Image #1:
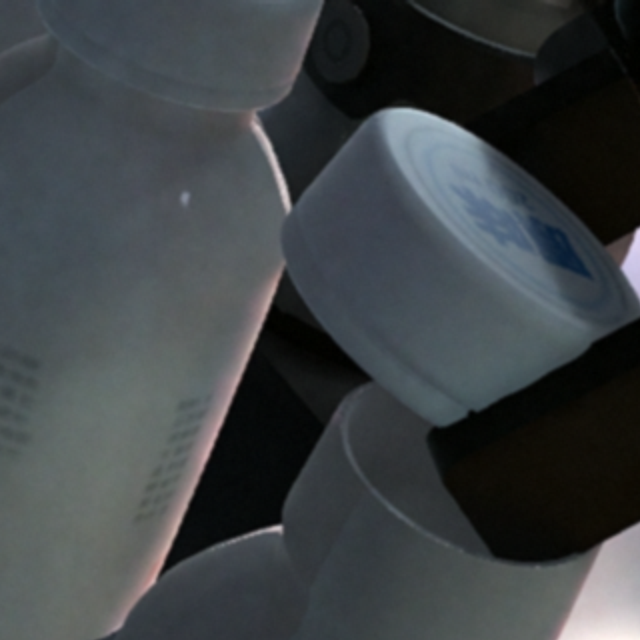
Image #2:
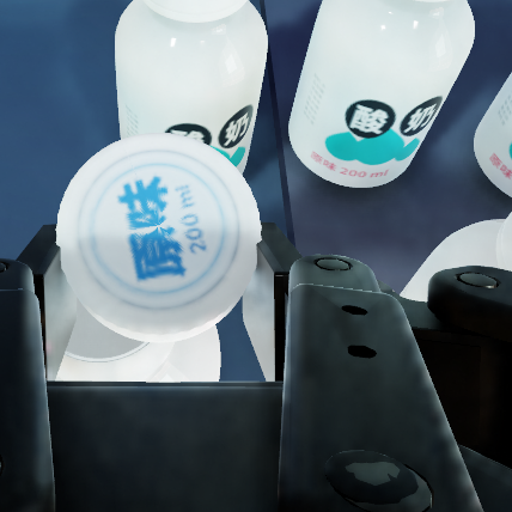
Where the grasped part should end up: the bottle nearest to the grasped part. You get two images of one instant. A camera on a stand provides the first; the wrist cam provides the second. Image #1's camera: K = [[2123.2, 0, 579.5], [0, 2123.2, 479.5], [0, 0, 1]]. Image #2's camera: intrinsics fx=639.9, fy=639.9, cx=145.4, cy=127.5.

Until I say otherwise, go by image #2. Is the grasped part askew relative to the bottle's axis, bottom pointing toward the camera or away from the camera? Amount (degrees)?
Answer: away, 15°
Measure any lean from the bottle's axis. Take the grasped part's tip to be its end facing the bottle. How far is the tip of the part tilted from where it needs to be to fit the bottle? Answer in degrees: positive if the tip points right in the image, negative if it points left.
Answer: +2°
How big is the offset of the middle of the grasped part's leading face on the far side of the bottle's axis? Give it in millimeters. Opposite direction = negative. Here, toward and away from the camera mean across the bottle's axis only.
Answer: 5.3
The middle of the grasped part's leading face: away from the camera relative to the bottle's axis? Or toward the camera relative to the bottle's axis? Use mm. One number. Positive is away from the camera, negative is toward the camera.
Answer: 5.3
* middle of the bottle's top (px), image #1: [474, 469]
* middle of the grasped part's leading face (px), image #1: [424, 332]
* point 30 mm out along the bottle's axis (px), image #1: [589, 251]
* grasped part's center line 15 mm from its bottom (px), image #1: [507, 235]
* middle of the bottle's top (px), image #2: [101, 288]
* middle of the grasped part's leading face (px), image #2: [158, 244]
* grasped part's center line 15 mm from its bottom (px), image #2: [158, 228]
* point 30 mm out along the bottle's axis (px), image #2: [90, 221]
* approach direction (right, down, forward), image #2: [0.01, 0.61, 0.80]
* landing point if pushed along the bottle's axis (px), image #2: [158, 261]
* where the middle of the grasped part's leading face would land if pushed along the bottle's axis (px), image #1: [395, 391]
